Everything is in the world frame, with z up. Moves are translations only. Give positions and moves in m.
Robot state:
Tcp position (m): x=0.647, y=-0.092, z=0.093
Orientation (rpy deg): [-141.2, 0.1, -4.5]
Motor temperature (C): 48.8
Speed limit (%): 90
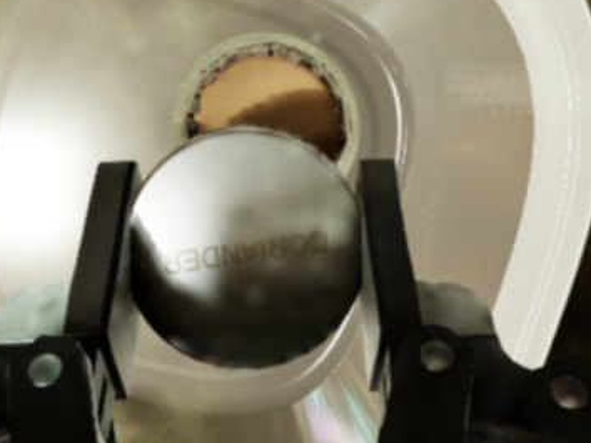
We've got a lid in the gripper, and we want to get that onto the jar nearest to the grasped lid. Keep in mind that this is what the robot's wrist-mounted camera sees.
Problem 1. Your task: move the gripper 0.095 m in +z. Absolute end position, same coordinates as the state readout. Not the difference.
x=0.647, y=-0.092, z=0.188
